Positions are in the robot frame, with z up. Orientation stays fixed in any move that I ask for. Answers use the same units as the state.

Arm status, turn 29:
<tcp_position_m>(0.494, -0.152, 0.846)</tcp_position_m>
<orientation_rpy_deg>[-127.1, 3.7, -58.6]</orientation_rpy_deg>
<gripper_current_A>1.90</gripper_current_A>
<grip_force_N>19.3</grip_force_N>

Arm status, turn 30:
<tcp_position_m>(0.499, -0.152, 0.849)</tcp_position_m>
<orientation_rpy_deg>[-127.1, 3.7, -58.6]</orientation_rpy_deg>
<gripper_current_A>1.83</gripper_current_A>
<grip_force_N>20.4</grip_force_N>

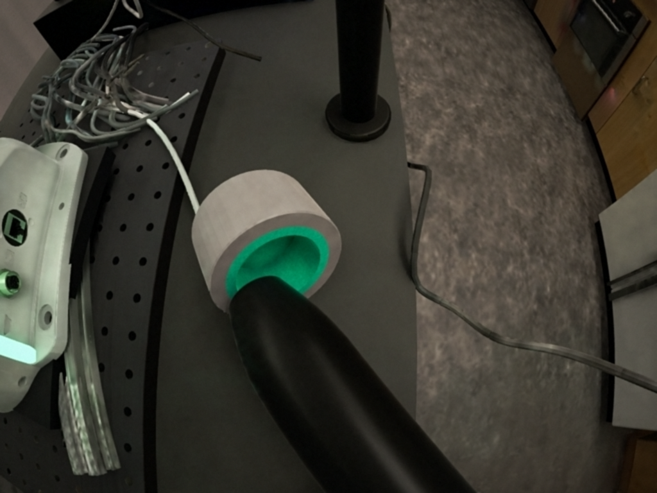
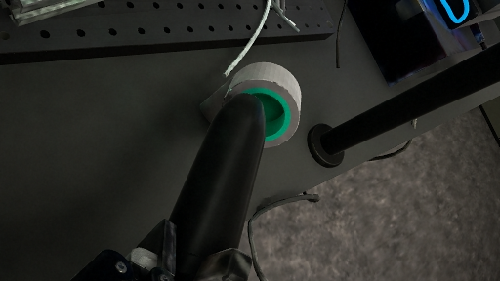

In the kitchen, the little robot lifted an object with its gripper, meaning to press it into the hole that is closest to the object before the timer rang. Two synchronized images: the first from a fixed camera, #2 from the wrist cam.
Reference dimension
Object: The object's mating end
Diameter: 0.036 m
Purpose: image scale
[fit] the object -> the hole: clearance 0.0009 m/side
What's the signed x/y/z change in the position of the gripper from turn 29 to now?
(0.005, 0.000, 0.003)
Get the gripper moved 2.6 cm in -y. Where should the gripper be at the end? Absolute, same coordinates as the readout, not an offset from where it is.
(0.499, -0.178, 0.849)
